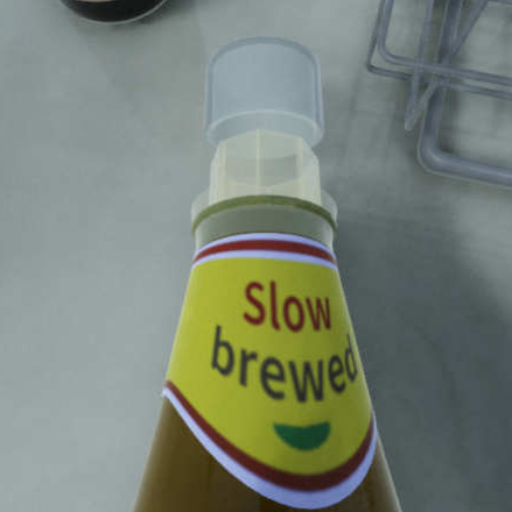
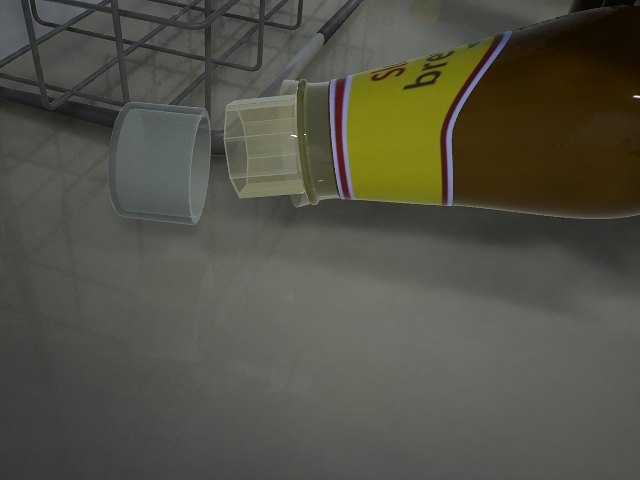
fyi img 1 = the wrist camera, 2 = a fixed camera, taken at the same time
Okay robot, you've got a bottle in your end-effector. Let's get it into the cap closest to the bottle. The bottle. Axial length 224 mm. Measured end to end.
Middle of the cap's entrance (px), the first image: (263, 136)
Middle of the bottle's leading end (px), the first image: (264, 161)
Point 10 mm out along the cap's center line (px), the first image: (264, 172)
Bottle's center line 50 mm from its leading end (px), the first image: (265, 371)
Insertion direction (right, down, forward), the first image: [-0.01, -0.96, 0.29]
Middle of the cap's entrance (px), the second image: (200, 167)
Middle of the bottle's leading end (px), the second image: (236, 149)
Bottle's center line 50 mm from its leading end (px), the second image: (425, 131)
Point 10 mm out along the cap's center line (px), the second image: (237, 171)
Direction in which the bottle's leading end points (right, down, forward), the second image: [-0.99, 0.07, 0.13]
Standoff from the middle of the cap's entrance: 9.8 mm
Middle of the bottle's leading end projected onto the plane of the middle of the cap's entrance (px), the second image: (200, 145)
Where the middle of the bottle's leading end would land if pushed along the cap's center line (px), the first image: (263, 125)
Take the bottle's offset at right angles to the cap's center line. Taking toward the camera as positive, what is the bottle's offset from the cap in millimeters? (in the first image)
6.8 mm
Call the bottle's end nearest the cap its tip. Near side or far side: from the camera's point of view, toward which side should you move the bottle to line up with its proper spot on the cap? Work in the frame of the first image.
Far side
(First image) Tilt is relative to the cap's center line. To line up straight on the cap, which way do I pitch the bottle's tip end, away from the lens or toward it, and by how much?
Toward the lens, 12.7°
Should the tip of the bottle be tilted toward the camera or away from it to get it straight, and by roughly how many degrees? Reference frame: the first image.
Toward the camera, 12.7°
